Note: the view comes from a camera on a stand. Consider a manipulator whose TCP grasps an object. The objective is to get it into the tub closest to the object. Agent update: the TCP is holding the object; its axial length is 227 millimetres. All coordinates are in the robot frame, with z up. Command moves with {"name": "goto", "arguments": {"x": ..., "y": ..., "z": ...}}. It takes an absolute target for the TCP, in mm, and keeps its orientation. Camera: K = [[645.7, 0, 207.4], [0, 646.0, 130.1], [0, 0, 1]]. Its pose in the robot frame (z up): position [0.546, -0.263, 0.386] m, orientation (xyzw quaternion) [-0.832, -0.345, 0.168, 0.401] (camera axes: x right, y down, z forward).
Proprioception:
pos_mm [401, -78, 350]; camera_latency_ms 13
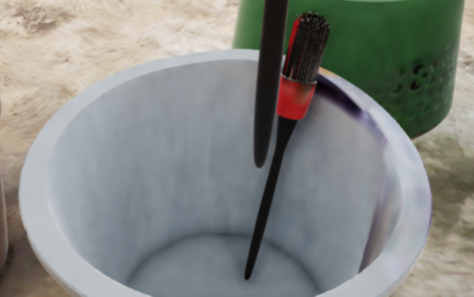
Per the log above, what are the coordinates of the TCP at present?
[401, -78, 350]

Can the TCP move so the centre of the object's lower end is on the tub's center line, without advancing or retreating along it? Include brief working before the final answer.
Now at [401, -78, 350]
Move by [-27, 4, 0]
x: 401 - 27 = 374
y: -78 + 4 = -74
z: 350 + 0 = 350
=> {"name": "goto", "arguments": {"x": 374, "y": -74, "z": 350}}
